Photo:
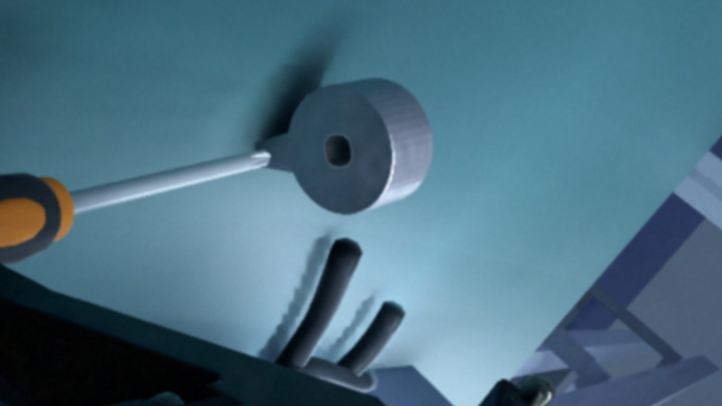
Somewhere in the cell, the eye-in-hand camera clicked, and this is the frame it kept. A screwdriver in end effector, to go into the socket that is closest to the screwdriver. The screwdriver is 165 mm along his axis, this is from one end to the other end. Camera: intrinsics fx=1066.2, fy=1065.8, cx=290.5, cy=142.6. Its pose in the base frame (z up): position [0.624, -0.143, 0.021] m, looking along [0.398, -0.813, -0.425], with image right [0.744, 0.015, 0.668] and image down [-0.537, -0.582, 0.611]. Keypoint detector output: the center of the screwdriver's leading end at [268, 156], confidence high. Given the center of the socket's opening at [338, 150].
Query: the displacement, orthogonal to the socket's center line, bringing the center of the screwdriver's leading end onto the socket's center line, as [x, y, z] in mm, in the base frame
[1.6, 2.5, 6.3]
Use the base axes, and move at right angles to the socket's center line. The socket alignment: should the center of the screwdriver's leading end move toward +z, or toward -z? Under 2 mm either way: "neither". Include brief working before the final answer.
Move toward the bottom of the picture ≈ 2.8 mm, along [-0.34, -0.55, 0.76]
Move further from the camera ≈ -6.3 mm, along [-0.40, -0.64, -0.65]
z: 2.8 × 0.76 + -6.3 × -0.65 = 6.2 mm
=> +z
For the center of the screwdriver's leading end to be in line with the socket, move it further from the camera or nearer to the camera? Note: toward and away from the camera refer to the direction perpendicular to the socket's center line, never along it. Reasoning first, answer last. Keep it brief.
Leading end at [268, 156], socket at [338, 150]
Gap along the axis ≈ 19.2 mm
Pushed straight in, it lands at [316, 144]
Its miss has a component of 19.7 px further from the camera
Scale that way ≈ 3.11 px/mm
Offset = 19.7 / 3.11 = 6.3 mm
=> nearer
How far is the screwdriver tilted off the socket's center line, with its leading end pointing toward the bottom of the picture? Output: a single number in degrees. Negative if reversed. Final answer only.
0
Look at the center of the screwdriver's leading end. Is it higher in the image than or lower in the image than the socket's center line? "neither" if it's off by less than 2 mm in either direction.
higher
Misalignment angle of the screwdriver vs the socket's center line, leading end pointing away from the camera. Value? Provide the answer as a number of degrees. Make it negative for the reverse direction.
11
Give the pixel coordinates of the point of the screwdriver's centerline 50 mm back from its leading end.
[147, 184]
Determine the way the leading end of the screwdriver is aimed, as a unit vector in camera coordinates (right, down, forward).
[0.47, -0.10, 0.88]
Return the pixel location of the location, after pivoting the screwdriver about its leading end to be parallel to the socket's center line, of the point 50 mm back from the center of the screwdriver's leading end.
[113, 194]
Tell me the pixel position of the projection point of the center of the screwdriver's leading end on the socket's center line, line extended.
[290, 163]
